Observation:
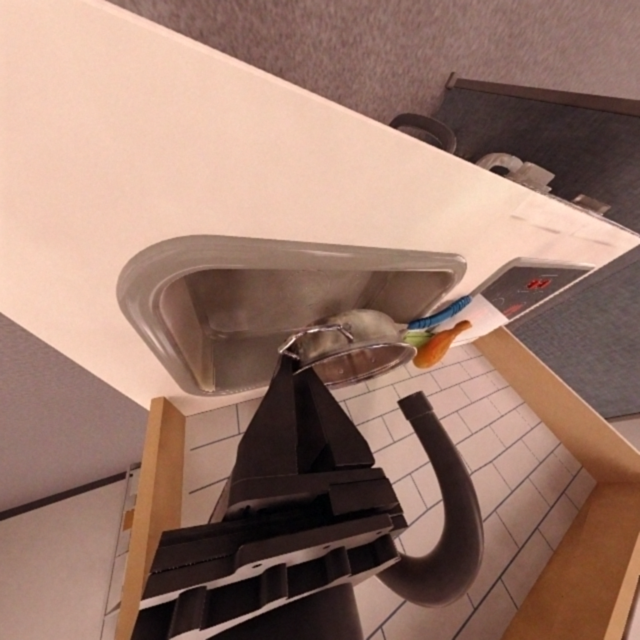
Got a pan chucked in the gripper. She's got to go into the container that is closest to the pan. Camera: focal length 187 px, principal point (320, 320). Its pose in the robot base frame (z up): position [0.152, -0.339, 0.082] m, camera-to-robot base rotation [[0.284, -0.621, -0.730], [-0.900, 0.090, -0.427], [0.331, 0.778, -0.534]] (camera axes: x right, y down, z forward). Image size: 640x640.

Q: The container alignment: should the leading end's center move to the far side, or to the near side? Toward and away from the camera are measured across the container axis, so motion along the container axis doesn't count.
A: far side
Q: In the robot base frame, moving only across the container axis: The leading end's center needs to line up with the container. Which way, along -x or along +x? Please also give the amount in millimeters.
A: 18.3 mm -x
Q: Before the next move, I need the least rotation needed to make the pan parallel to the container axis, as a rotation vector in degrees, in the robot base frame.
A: [6, 6, 0]
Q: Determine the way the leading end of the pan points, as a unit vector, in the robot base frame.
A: [0.10, -0.10, -0.99]
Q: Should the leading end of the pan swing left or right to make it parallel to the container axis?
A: left
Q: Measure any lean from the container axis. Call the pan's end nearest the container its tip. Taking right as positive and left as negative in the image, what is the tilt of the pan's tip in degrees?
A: 8°
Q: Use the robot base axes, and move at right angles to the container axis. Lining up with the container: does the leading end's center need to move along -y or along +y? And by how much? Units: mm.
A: 1.0 mm +y
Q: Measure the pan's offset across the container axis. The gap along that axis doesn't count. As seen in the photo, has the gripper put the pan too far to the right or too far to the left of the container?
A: It has put it too far to the right.
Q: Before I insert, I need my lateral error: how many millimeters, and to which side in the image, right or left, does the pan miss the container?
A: 10.4 mm, right
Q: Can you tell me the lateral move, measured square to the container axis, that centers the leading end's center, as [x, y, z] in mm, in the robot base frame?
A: [-18.3, 1.0, 0.0]
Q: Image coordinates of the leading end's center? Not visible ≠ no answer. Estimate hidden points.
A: (337, 337)
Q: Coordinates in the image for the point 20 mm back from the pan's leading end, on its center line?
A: (344, 360)
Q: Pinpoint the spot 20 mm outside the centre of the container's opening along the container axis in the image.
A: (334, 359)
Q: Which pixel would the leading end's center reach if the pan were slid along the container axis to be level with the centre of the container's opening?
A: (333, 328)
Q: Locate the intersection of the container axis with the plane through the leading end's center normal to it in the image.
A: (329, 348)
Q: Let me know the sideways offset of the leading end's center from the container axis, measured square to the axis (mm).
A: 18.3
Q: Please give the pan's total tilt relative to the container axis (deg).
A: 8
